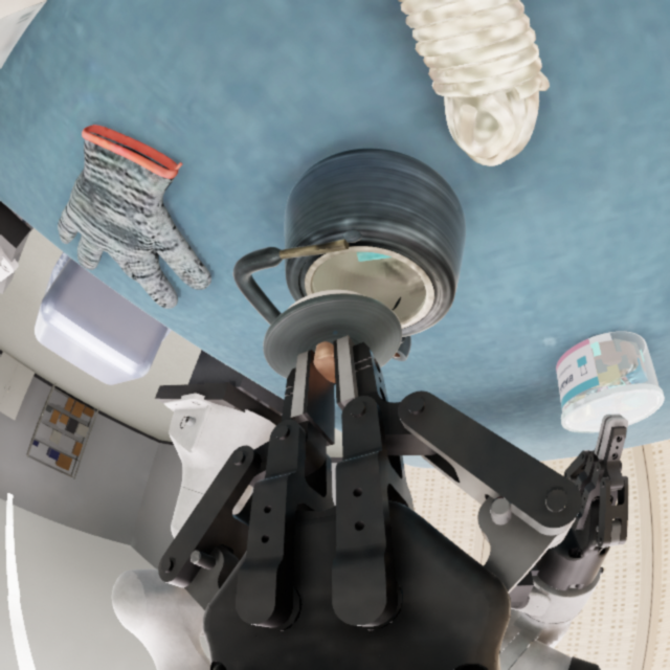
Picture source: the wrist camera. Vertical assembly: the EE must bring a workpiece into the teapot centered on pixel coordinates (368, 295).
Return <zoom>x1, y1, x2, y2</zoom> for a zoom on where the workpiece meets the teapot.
<zoom>170, 190, 450, 470</zoom>
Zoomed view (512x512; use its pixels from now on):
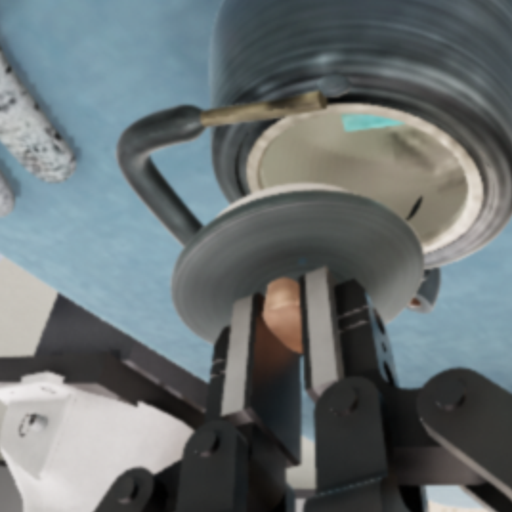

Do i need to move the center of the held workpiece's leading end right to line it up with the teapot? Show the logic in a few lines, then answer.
Leading end at (293, 252), teapot at (362, 193)
Gap along the axis ≈ 13.8 mm
Pushed straight in, it lands at (303, 209)
Its miss has a component of 55.7 px left
Scale that way ≈ 3.9 px/mm
Offset = 55.7 / 3.9 = 14.3 mm
So: Yes

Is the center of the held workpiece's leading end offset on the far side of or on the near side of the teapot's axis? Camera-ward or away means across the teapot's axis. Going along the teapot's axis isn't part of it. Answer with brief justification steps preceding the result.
Leading end at (293, 252), teapot at (362, 193)
Gap along the axis ≈ 13.8 mm
Pushed straight in, it lands at (303, 209)
Its miss has a component of 26.7 px to the far side
Scale that way ≈ 2.39 px/mm
Offset = 26.7 / 2.39 = 11.2 mm
So: Far side

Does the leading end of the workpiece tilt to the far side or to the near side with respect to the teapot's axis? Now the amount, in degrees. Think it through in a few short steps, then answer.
If it were straight, the workpiece would be seen about 58° from end-on
It's seen about 50° from end-on
Its back end leans 58 - 50 = 8° to the near side, so its leading end points to the far side
So: 8 deg to the far side

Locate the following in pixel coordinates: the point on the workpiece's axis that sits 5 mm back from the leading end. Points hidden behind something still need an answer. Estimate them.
(296, 267)

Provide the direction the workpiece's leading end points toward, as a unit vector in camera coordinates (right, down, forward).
[-0.14, -0.77, 0.62]

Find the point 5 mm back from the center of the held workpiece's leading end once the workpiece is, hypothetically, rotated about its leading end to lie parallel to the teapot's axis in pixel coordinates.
(289, 268)

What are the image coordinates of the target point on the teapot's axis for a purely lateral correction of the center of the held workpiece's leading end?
(355, 238)
